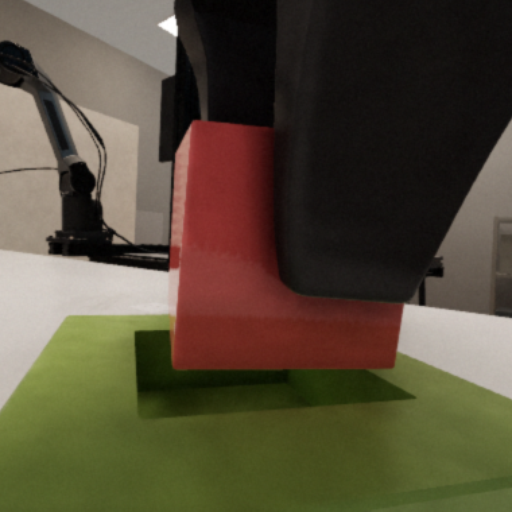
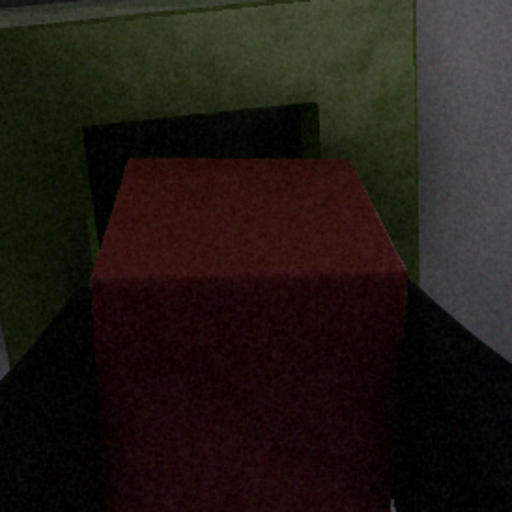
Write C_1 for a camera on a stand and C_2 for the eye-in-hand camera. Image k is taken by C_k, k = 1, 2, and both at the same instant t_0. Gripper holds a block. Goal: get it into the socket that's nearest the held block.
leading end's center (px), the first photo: (256, 327)
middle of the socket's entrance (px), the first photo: (241, 356)
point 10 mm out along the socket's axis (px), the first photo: (243, 310)
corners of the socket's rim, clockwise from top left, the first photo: (131, 330), (289, 327), (419, 398), (139, 420)
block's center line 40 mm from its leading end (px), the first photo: (272, 148)
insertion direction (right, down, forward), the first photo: [-0.04, 1.00, 0.01]
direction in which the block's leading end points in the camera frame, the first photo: [-0.07, 0.99, 0.13]
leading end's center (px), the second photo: (240, 256)
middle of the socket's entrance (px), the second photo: (209, 224)
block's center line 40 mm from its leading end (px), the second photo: (251, 405)
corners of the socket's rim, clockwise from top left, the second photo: (72, 128), (318, 97), (329, 309), (105, 346)
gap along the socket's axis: 5.1 mm
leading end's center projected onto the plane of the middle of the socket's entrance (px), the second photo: (235, 244)
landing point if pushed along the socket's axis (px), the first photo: (255, 349)

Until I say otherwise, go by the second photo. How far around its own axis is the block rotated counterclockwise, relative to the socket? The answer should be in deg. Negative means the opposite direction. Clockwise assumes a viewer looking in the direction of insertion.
-4.7

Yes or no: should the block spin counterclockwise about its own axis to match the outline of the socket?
yes

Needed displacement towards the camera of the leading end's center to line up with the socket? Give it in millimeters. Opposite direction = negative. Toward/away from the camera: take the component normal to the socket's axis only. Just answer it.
5.7

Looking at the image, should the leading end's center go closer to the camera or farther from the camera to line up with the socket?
closer

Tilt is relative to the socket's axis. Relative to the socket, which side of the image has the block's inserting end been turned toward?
Right

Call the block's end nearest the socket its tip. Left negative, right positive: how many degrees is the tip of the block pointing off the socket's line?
6.9°

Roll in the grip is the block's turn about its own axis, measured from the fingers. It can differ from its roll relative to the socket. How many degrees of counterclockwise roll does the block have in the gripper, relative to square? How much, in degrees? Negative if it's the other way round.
-2.5

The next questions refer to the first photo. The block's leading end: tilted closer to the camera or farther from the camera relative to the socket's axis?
farther

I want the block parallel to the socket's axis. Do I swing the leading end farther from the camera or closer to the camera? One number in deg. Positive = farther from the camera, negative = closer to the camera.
-6.6

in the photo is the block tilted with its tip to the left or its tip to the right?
left

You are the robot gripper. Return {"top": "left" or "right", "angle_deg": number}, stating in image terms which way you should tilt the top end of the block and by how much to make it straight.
{"top": "left", "angle_deg": 2.5}

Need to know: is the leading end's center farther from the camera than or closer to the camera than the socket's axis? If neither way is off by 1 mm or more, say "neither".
farther
